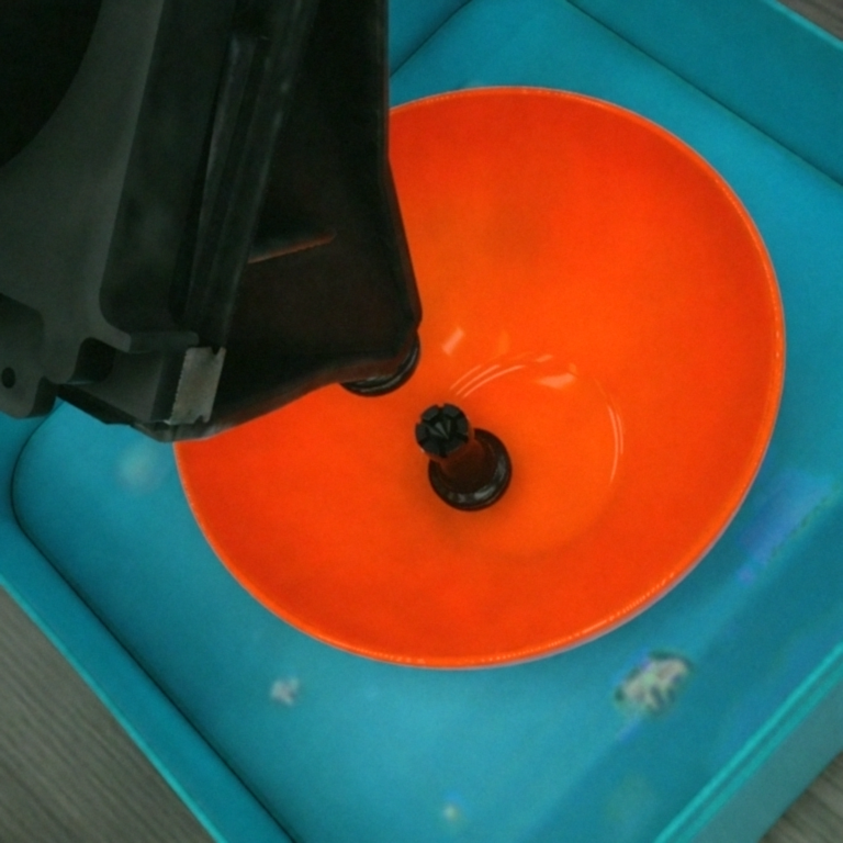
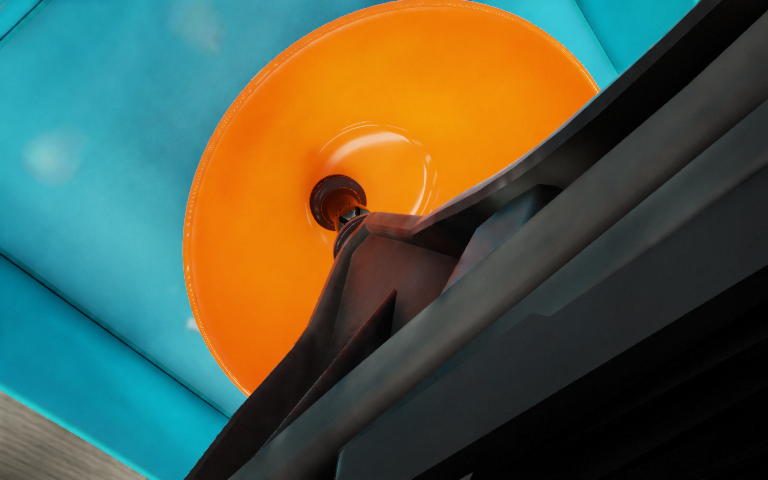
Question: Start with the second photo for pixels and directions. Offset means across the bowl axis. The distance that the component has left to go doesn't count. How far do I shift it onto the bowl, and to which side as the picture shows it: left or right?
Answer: 15.6 mm to the right
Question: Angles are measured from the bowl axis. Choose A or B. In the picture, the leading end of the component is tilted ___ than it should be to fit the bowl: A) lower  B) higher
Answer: A
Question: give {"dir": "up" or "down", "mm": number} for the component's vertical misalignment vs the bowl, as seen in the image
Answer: {"dir": "up", "mm": 2.1}
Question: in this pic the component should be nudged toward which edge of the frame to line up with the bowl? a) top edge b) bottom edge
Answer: b
